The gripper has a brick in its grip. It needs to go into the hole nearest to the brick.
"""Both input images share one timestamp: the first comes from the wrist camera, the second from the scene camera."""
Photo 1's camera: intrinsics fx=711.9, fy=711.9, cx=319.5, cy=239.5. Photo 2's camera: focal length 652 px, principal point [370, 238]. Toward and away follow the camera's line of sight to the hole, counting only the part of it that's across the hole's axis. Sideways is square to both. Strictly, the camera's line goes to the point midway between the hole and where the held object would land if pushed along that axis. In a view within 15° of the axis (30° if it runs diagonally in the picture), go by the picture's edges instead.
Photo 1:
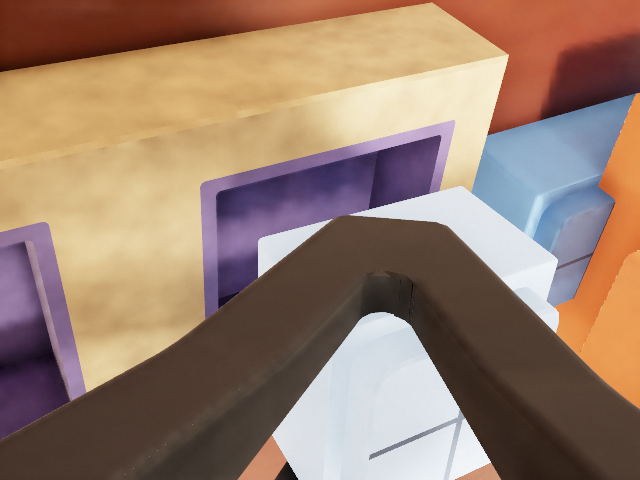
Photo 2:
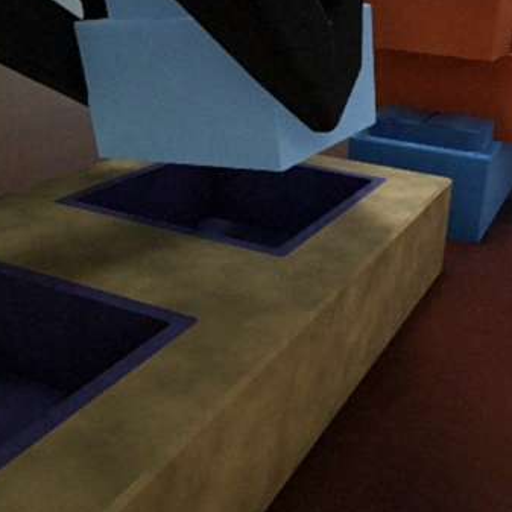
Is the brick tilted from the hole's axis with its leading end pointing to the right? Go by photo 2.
yes
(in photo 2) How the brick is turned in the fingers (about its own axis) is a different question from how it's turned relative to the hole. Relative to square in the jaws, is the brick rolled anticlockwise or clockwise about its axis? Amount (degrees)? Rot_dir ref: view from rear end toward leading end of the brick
clockwise, 2°
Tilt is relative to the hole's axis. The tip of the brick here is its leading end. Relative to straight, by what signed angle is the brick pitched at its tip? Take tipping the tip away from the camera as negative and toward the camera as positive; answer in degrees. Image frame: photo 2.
+3°
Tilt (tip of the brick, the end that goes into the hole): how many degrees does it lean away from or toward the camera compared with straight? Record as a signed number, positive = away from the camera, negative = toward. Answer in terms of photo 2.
-3°
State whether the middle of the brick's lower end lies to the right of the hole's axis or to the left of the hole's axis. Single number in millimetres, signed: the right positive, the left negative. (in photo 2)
1.8
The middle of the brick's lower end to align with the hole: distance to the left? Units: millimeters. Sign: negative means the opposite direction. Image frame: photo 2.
1.8
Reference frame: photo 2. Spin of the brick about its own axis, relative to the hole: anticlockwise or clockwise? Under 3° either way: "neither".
neither
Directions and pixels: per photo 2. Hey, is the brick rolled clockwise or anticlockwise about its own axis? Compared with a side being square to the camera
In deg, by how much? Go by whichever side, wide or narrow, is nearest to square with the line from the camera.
clockwise, 35°
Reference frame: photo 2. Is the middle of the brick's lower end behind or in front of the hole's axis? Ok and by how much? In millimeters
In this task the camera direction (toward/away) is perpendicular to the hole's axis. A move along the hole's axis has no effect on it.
in front, 0.5 mm
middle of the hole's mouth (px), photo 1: [326, 257]
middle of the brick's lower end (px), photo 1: [358, 302]
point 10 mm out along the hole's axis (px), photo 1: [361, 301]
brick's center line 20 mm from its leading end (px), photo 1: [440, 396]
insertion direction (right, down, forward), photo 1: [-0.48, -0.61, 0.63]
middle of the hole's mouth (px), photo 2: [236, 189]
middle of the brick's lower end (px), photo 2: [247, 139]
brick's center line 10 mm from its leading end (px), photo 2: [239, 75]
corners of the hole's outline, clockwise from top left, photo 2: [72, 200], [208, 148], [373, 180], [277, 248]
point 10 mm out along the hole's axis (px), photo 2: [235, 129]
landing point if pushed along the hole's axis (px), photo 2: [247, 190]
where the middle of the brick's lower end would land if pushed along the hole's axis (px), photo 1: [328, 264]
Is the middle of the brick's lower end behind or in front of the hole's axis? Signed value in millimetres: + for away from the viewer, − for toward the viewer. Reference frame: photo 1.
1.8
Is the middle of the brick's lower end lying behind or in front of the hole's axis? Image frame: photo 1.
behind
